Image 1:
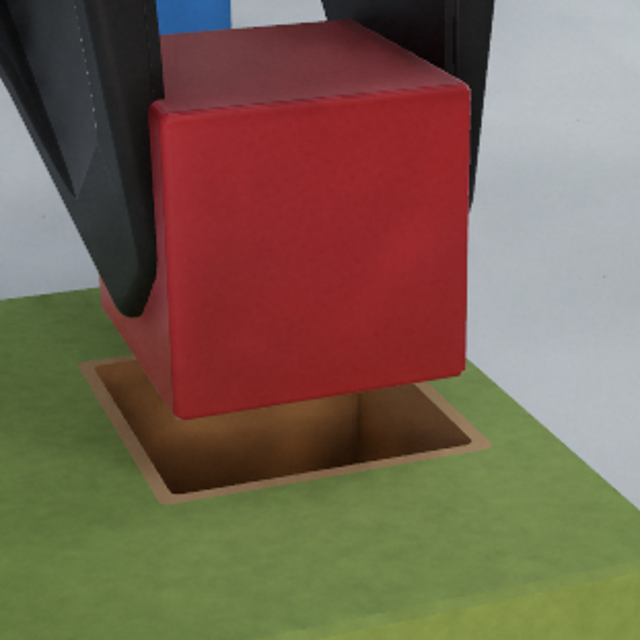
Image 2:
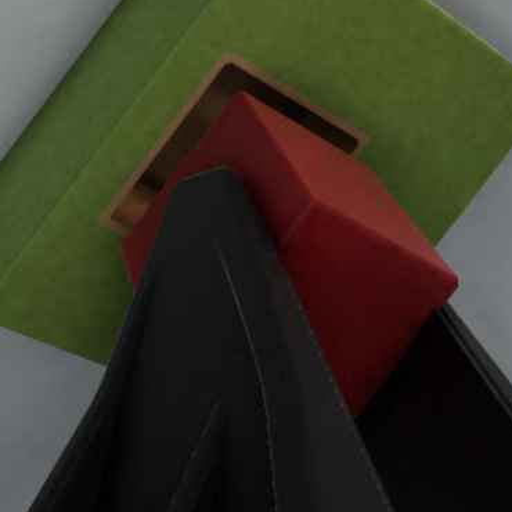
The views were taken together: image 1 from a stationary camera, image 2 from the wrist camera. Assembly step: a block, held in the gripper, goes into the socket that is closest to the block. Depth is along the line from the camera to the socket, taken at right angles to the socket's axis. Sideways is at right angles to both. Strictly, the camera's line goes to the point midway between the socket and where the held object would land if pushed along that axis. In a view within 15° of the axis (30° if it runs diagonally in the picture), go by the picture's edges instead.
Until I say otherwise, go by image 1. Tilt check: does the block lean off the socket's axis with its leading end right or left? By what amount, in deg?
0°
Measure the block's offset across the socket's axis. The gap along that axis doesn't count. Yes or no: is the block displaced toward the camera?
No
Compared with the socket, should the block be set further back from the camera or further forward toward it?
Further forward
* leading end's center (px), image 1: [275, 341]
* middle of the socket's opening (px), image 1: [274, 402]
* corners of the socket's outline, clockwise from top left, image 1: [92, 366], [356, 328], [475, 443], [172, 496]
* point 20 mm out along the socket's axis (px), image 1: [272, 213]
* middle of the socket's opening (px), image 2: [239, 178]
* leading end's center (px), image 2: [248, 203]
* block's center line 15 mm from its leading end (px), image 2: [281, 266]
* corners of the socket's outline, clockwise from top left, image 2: [227, 60], [360, 141], [250, 285], [108, 218]
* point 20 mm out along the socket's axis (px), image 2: [281, 257]
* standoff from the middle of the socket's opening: 6.4 mm
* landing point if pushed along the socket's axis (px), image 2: [236, 180]
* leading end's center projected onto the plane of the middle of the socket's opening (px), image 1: [276, 400]
